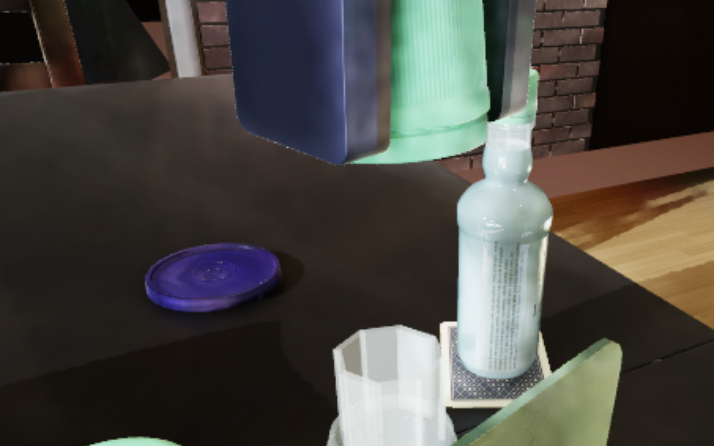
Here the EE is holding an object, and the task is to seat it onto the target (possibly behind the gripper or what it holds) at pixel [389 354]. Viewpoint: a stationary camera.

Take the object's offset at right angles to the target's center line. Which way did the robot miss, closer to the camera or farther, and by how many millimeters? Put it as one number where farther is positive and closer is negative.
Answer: -4 mm
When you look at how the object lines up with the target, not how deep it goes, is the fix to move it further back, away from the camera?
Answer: Yes
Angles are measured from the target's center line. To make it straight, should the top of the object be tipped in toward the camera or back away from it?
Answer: It should be tipped 4 degrees in toward the camera.
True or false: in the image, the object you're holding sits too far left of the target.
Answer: False
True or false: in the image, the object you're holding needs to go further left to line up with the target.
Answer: True
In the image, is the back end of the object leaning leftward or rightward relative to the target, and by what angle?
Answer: Leftward, 4°
